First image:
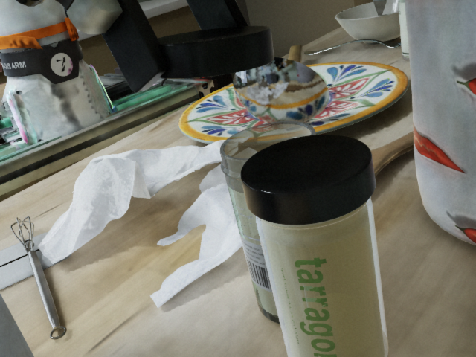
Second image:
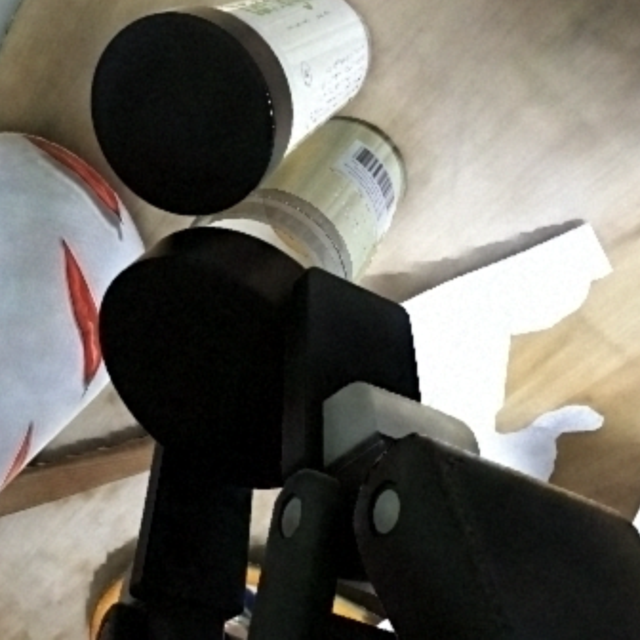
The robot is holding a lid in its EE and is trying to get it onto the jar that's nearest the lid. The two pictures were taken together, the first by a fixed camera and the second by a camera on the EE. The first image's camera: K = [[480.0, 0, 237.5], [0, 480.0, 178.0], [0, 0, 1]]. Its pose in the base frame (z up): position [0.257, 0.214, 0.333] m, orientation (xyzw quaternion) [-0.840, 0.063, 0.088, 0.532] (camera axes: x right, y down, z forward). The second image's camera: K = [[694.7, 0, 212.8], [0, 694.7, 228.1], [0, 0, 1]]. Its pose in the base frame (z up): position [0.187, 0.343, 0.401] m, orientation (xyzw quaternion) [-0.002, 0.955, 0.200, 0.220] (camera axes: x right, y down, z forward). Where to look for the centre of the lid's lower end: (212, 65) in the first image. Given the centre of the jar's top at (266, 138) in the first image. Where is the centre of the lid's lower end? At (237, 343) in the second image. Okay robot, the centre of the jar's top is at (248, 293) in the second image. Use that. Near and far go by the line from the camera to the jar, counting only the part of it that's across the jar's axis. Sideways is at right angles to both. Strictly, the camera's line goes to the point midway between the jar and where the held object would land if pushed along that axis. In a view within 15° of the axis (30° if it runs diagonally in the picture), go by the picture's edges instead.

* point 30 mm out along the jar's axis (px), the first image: (254, 78)
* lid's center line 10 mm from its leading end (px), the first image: (209, 41)
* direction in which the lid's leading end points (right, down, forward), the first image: [0.11, 0.92, 0.37]
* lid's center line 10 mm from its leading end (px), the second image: (212, 372)
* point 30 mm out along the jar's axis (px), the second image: (199, 352)
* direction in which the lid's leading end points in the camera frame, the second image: [0.51, -0.42, 0.75]
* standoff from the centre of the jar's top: 42 mm
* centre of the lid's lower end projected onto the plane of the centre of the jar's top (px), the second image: (303, 256)
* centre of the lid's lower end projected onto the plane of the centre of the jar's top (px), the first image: (234, 155)
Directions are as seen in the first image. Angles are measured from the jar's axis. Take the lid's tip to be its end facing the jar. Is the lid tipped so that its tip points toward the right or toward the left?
Its tip points toward the left.
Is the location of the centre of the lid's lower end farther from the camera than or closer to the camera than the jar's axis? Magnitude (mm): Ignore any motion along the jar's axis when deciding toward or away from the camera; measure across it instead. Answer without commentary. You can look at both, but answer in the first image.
12 mm closer
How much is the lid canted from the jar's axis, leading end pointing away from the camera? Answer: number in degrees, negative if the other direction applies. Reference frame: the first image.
-3
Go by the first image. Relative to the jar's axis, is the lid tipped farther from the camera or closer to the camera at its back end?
farther
